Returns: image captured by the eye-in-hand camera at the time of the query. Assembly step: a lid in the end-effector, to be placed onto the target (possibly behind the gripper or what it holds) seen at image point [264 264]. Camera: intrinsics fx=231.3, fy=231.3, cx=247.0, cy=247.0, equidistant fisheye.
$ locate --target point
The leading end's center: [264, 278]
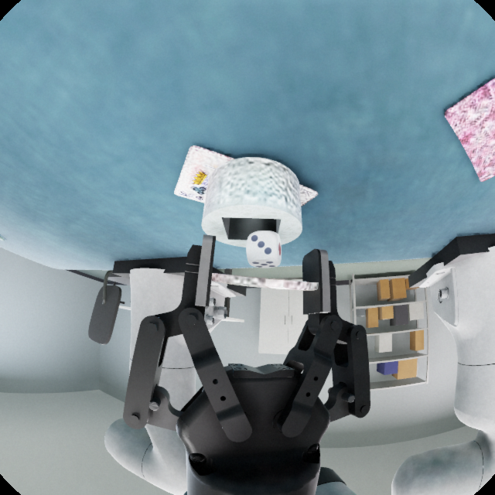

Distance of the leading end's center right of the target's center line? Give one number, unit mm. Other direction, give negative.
0.3
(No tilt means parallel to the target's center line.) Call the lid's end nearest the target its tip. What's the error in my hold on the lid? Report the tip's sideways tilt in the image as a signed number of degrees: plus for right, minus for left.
4°
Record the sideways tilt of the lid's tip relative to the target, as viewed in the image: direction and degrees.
Right, 4°
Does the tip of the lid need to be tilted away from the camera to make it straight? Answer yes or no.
yes
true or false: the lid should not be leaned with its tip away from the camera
false
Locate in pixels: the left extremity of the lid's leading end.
[211, 272]
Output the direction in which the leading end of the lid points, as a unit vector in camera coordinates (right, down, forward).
[0.10, -0.99, 0.12]
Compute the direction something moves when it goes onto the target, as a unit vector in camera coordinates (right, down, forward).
[0.05, -0.94, 0.34]
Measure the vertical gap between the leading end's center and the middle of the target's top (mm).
7.6
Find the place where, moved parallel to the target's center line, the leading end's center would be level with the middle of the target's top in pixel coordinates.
[264, 264]
